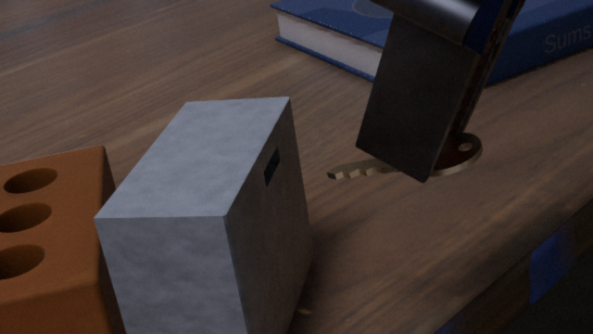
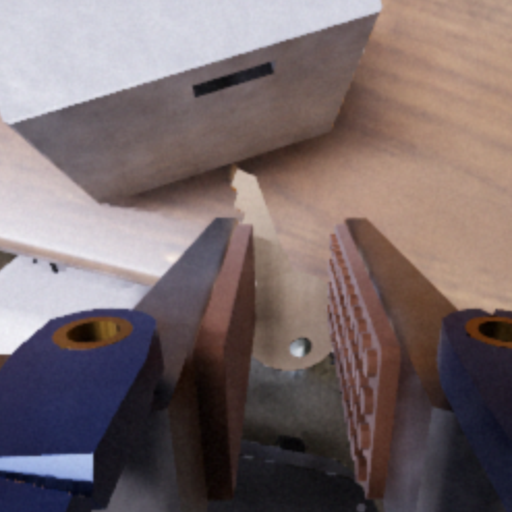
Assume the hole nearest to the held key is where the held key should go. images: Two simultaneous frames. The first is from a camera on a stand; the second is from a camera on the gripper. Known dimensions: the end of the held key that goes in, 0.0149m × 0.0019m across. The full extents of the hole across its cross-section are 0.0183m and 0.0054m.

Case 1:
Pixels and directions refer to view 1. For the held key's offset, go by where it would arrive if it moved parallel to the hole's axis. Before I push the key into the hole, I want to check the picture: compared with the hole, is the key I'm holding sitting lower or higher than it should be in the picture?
lower
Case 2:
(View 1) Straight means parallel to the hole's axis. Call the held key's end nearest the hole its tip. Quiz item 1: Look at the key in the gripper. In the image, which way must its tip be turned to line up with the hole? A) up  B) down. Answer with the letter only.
A
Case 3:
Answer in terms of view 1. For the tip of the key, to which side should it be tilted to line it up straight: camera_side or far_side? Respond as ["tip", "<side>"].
["tip", "camera_side"]
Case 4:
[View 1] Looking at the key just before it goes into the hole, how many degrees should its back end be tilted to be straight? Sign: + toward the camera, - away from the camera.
-5°
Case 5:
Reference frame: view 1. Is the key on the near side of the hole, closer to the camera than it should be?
Yes
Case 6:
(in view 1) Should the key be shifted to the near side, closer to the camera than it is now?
No
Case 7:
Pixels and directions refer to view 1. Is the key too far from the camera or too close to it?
Too close to the camera, by 5 mm.
